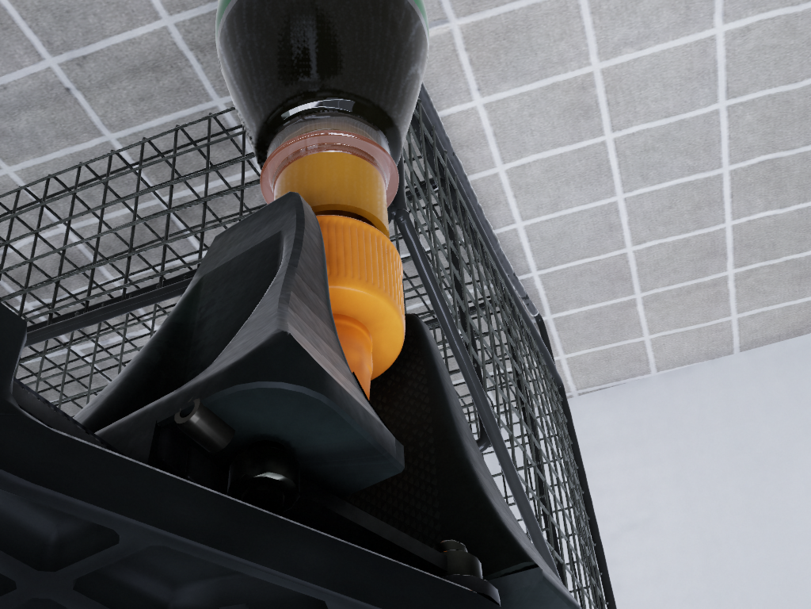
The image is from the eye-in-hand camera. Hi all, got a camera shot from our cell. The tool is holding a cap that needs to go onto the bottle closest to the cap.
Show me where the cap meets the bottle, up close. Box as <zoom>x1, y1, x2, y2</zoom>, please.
<zoom>210, 120, 450, 360</zoom>
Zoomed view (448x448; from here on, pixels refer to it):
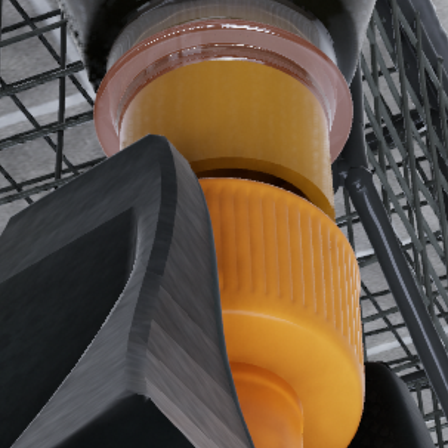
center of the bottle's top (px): (228, 232)
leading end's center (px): (217, 288)
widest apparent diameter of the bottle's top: 217 px
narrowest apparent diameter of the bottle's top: 144 px
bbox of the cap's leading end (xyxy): [73, 174, 359, 390]
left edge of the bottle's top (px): (119, 236)
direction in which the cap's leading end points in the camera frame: [-0.10, -0.68, 0.73]
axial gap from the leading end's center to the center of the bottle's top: 10.3 mm
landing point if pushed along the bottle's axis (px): (214, 219)

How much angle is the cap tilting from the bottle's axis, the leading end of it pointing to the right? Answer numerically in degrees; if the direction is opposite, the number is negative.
-1

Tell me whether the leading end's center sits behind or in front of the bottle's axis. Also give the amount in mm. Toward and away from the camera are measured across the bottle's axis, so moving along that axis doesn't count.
in front, 2.3 mm

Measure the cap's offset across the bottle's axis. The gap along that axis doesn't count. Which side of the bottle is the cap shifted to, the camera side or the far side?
The camera side, 2.3 mm.

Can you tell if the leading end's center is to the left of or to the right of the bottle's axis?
left

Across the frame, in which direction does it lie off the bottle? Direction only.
left

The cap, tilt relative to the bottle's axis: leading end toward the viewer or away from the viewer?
away
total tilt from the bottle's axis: 9°
